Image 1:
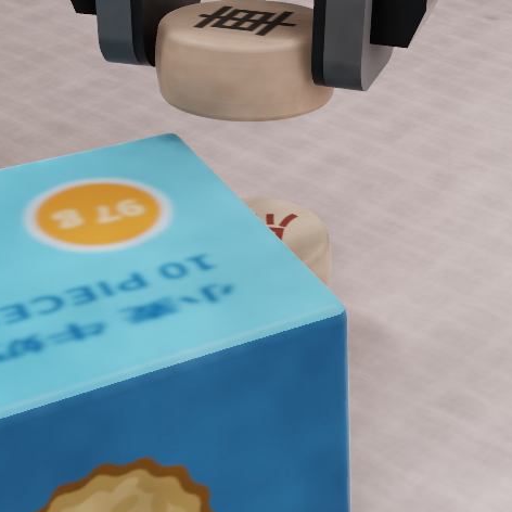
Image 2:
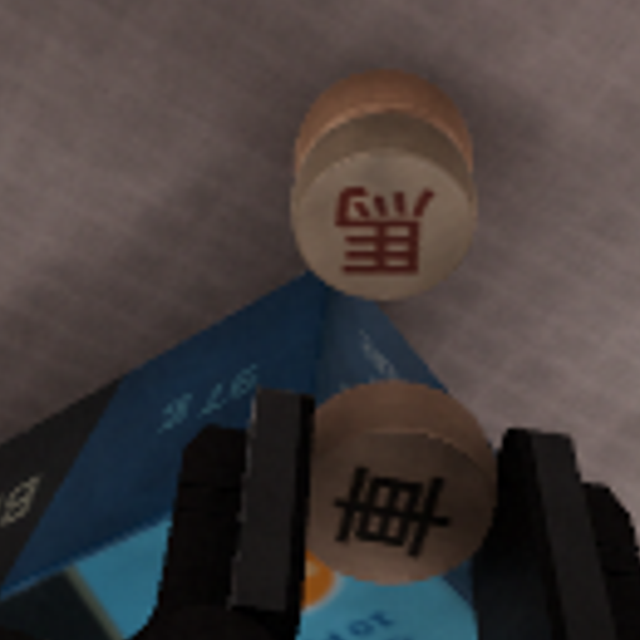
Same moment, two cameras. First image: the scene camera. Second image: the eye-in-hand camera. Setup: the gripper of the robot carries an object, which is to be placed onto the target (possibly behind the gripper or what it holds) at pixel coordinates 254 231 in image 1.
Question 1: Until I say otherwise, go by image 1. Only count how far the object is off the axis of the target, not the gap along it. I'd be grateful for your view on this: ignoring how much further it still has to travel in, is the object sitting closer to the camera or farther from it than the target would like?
closer
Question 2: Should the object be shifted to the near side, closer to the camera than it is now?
No
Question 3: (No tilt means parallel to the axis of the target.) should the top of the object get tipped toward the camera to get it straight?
yes
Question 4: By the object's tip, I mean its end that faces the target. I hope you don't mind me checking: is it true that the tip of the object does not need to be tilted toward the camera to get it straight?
Yes
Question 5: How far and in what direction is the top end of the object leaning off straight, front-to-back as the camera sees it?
7° away from the camera
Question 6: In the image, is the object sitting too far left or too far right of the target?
Left
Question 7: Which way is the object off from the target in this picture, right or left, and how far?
Left, 1.3 mm
